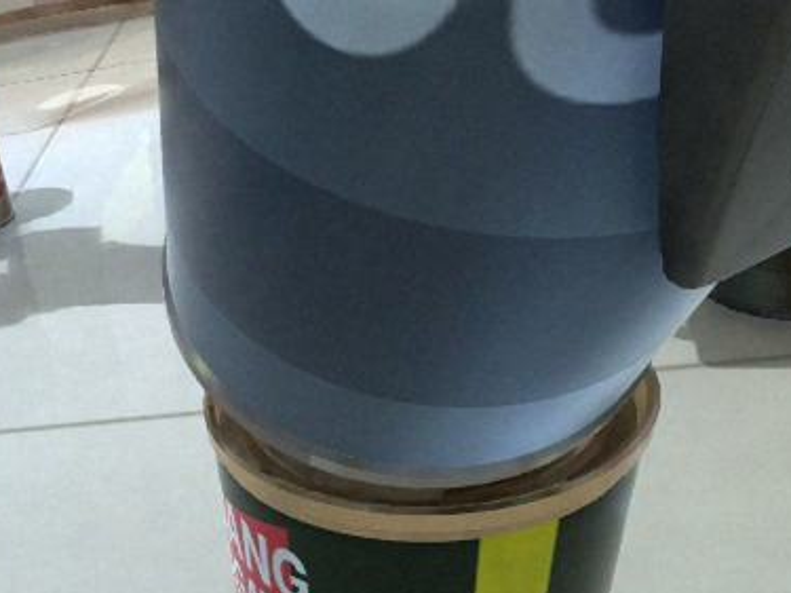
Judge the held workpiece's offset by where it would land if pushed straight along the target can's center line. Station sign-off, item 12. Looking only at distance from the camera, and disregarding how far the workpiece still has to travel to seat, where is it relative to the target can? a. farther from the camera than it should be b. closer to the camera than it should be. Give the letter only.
b
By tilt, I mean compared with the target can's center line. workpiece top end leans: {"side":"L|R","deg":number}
{"side":"R","deg":11.8}
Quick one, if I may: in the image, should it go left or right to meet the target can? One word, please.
right
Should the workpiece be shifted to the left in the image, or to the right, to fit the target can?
It should be shifted to the right.
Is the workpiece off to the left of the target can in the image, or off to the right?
It's off to the left.
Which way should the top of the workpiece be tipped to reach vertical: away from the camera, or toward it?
away
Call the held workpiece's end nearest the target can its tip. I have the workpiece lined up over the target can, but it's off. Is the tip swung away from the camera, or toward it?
Away from the camera.
